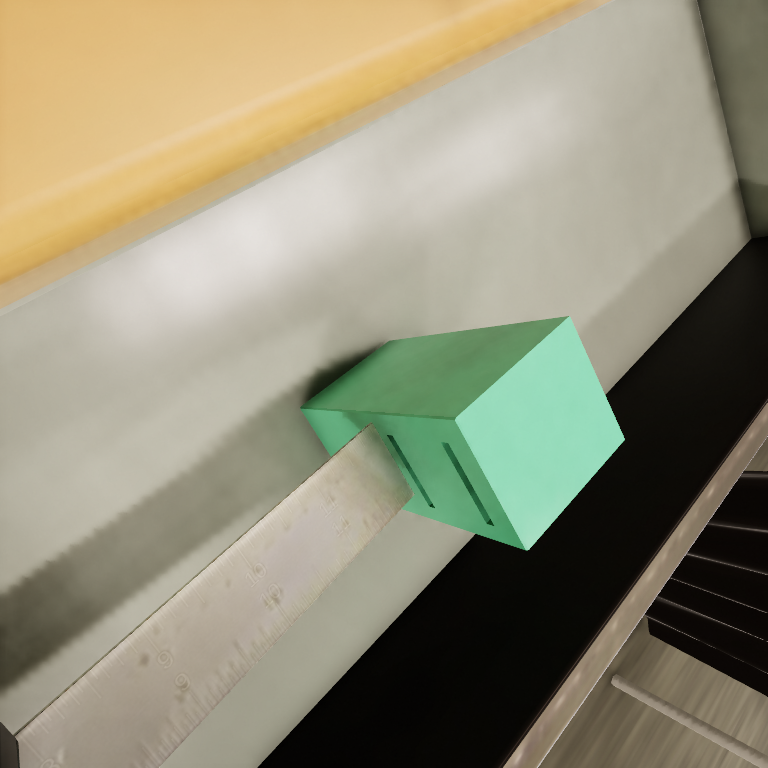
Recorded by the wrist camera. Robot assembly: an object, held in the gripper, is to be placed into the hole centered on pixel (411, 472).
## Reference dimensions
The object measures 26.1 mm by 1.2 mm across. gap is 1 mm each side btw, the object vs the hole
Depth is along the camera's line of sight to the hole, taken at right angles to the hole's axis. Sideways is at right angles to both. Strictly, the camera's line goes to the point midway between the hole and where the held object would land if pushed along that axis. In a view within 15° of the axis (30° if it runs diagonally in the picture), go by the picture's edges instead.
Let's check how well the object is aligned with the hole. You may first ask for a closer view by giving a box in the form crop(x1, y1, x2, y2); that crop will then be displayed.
crop(140, 358, 550, 768)
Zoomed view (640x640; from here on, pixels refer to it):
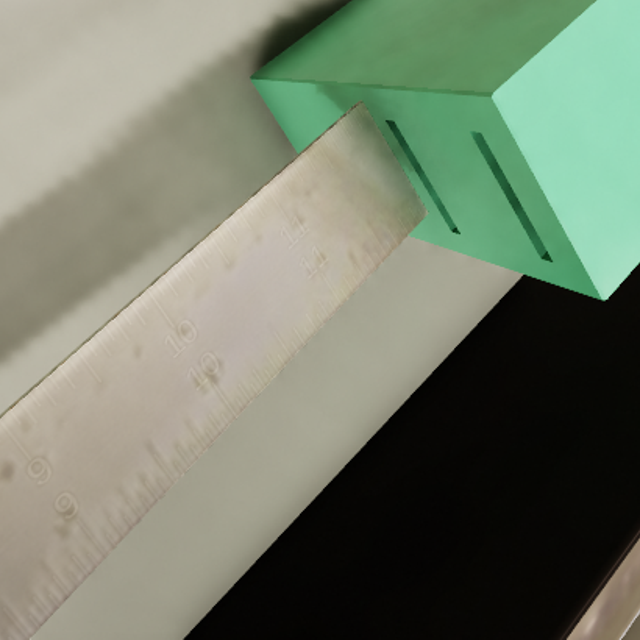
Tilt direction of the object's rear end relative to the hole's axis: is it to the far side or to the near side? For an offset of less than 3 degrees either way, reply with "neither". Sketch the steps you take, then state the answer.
If it were straight, the object would be seen about 68° from end-on
It's seen about 59° from end-on
Its rear end leans 68 - 59 = 9° to the near side, so its leading end points to the far side
Answer: Near side
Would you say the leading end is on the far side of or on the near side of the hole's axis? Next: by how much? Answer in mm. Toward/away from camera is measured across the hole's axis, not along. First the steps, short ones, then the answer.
Leading end at (394, 157), hole at (423, 178)
Gap along the axis ≈ 4.4 mm
Pushed straight in, it lands at (411, 143)
Its miss has a component of 13.6 px to the near side
Scale that way ≈ 2.0 px/mm
Offset = 13.6 / 2.0 = 6.8 mm
Answer: Near side, 6.8 mm
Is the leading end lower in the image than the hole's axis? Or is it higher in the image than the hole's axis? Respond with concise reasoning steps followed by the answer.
Leading end at (394, 157), hole at (423, 178)
Gap along the axis ≈ 4.4 mm
Pushed straight in, it lands at (411, 143)
Its miss has a component of 34.4 px toward the top of the picture
Scale that way ≈ 5.22 px/mm
Offset = 34.4 / 5.22 = 6.6 mm
Answer: Higher
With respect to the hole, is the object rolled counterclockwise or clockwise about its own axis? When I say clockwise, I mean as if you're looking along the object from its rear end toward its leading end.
Counterclockwise
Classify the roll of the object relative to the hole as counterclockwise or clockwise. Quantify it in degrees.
Counterclockwise, 2 degrees
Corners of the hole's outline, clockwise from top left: (385, 119), (394, 121), (461, 234), (451, 232)
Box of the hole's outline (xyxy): [385, 119, 461, 234]
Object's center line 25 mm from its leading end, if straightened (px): (295, 245)
